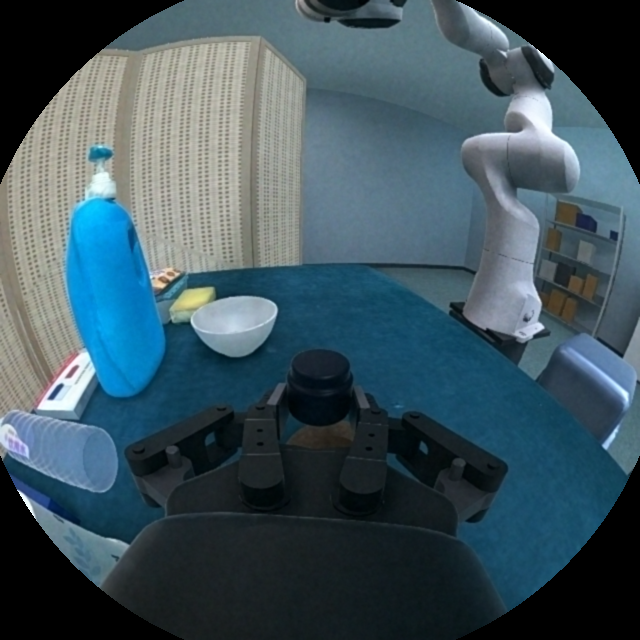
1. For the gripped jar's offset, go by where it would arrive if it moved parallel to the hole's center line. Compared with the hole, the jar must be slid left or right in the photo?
Right

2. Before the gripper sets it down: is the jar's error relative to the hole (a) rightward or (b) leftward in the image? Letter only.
b

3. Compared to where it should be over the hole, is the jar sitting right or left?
left

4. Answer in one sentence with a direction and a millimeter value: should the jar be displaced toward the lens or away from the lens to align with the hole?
It should be displaced 19.3 mm toward the lens.

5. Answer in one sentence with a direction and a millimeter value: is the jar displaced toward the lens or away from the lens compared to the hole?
It is displaced 19.3 mm away from the lens.

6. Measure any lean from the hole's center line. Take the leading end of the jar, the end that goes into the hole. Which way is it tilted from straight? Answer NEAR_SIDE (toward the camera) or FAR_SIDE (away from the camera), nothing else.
NEAR_SIDE
